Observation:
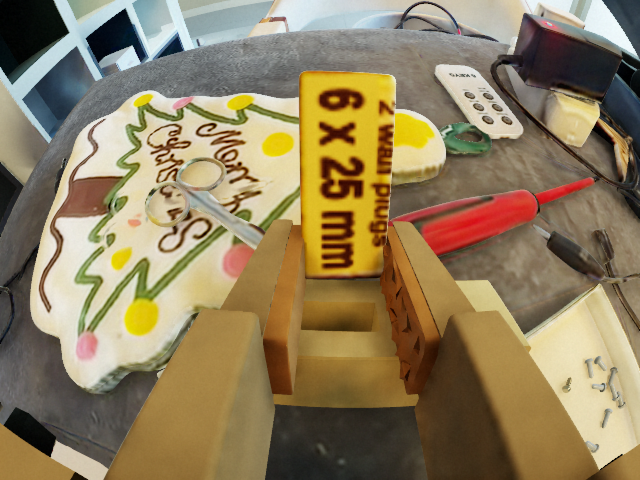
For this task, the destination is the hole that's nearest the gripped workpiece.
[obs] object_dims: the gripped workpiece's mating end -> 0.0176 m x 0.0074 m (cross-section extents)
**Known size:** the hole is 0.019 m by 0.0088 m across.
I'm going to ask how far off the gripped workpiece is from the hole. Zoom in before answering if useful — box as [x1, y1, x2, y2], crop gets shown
[180, 0, 550, 370]
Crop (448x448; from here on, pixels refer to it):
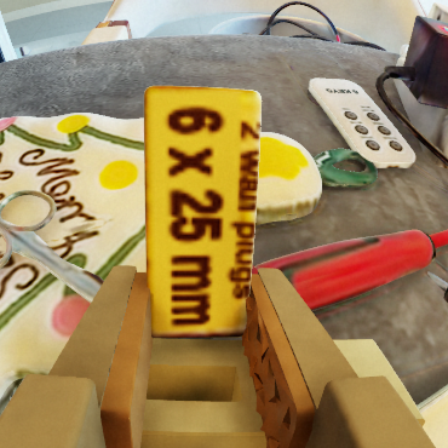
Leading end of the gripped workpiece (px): (194, 329)
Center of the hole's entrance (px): (181, 382)
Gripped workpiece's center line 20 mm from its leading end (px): (199, 222)
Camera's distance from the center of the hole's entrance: 6.0 cm
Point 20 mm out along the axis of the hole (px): (183, 267)
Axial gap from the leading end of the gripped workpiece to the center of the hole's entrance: 3.1 mm
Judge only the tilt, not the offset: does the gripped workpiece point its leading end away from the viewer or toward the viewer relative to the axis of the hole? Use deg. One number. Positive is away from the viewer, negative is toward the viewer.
-1.4
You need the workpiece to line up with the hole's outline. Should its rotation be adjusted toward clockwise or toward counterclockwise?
It should be adjusted toward clockwise.
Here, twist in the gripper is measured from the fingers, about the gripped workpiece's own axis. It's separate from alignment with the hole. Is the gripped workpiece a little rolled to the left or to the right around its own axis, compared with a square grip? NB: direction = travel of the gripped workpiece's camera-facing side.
Right
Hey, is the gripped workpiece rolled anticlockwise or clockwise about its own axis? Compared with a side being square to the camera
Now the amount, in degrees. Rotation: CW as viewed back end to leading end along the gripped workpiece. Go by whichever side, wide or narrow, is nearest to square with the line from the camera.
7.1° anticlockwise
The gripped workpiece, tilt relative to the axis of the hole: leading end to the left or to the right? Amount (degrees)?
0.6° left
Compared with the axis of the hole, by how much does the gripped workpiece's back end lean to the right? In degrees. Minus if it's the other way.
+0.6
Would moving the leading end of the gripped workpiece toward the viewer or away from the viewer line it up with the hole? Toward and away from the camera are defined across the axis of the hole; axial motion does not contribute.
Toward
